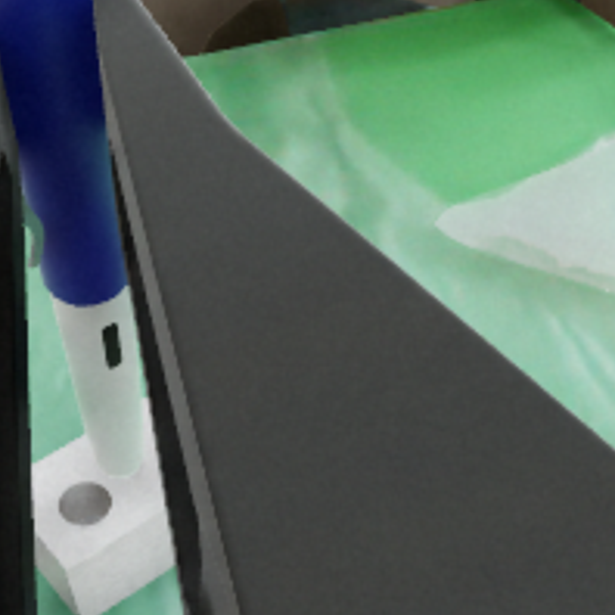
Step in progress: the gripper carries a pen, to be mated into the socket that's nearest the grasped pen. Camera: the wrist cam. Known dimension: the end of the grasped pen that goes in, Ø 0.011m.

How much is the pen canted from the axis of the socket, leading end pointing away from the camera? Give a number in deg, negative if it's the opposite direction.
14
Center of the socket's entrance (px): (85, 503)
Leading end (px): (120, 461)
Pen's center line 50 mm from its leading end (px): (102, 360)
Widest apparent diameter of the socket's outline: 54 px
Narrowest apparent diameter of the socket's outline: 44 px
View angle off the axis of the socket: 32 deg
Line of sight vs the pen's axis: 20 deg
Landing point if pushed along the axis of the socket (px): (127, 500)
